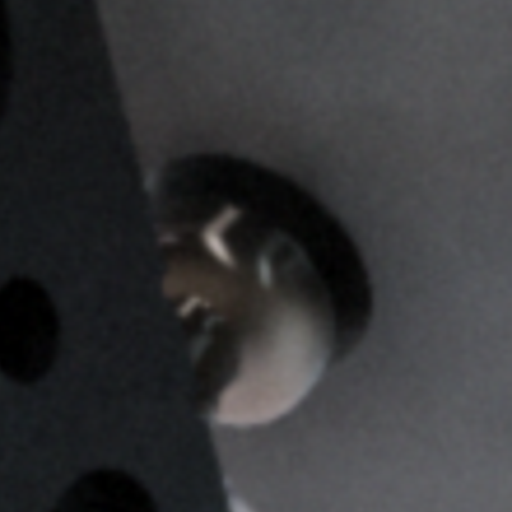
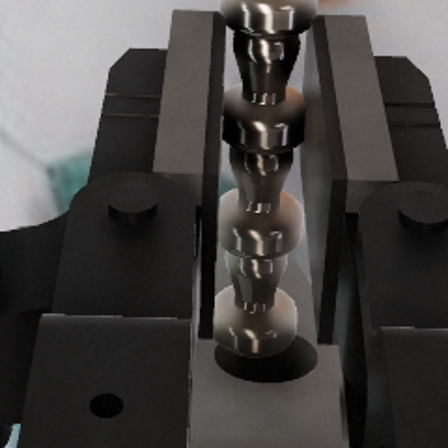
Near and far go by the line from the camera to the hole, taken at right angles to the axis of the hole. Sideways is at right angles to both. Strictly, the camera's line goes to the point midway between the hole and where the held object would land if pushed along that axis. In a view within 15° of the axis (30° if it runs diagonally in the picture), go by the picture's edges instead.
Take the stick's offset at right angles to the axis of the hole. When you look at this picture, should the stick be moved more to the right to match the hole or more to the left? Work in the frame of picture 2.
right
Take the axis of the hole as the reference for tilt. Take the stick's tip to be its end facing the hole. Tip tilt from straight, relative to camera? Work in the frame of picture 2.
7° away from the camera.
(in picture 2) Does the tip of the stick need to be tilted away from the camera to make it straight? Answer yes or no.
no
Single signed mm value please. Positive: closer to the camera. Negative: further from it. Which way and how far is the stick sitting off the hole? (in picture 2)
1.6
